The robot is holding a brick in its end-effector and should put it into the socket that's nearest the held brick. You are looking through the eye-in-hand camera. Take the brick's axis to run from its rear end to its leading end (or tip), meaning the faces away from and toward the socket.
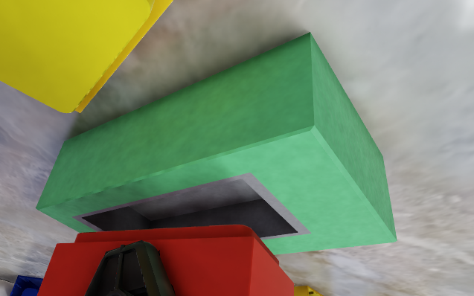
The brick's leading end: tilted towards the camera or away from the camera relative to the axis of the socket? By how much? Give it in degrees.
towards, 1 degree

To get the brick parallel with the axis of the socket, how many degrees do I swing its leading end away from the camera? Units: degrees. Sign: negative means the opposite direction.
1

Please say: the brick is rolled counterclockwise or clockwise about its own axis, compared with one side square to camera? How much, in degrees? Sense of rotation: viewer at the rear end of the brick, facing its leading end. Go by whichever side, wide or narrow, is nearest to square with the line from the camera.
counterclockwise, 34 degrees

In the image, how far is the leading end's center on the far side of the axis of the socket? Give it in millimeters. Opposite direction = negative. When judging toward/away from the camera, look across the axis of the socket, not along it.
-4.2

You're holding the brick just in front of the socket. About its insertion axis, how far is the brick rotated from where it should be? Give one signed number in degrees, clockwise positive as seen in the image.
+9°

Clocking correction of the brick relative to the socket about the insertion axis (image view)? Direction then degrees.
CCW 9 deg
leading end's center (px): (172, 247)
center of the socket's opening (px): (181, 224)
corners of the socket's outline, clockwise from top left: (81, 217), (242, 178), (298, 232), (143, 253)
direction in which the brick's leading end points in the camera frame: [0.18, -0.81, 0.56]

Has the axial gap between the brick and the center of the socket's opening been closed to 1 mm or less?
no
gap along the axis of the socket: 9.7 mm
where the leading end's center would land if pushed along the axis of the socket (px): (178, 218)
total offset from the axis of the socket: 4.5 mm
